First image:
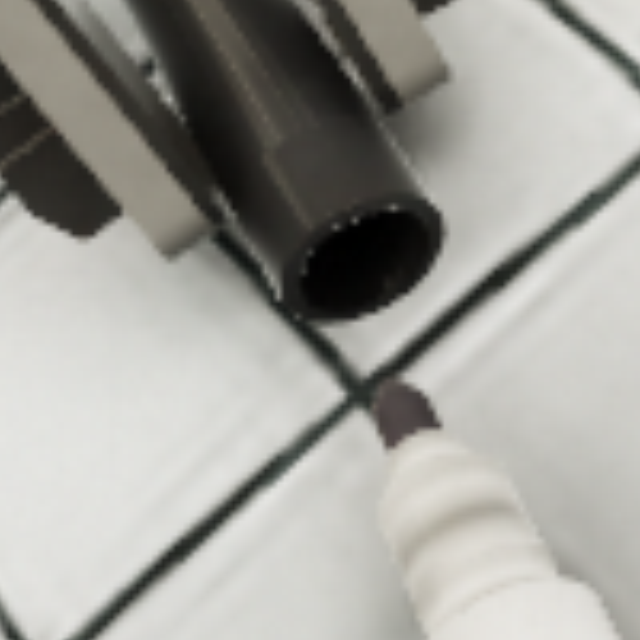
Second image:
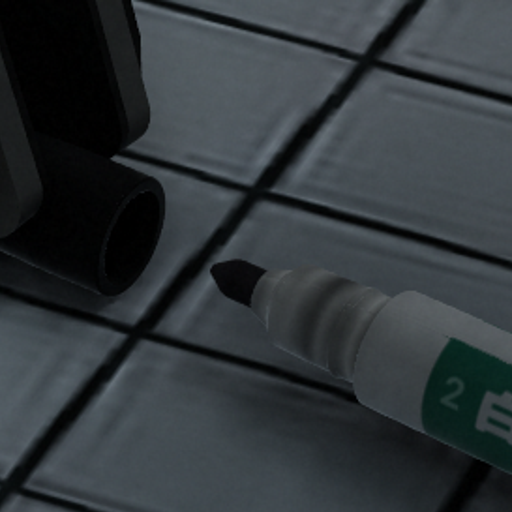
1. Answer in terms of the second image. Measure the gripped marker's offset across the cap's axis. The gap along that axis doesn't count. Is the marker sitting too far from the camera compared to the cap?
No
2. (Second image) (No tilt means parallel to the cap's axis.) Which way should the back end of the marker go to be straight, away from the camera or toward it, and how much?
Away from the camera, 4 degrees.
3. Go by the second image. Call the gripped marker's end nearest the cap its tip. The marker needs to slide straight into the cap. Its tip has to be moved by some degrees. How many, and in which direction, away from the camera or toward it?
4 degrees, toward the camera.
